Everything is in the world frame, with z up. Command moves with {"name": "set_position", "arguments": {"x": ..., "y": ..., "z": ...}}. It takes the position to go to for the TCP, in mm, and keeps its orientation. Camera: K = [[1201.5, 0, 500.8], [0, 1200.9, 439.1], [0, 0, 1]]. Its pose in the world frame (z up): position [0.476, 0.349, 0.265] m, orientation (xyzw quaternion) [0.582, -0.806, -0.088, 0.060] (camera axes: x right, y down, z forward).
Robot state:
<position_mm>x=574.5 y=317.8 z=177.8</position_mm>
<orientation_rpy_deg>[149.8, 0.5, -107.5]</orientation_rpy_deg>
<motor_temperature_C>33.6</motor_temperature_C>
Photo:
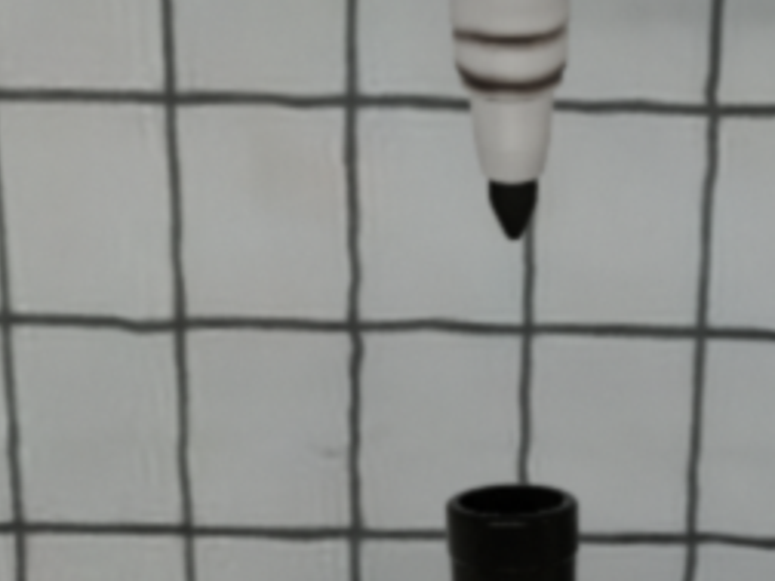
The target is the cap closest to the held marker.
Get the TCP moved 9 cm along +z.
{"name": "set_position", "arguments": {"x": 574.5, "y": 317.8, "z": 267.8}}
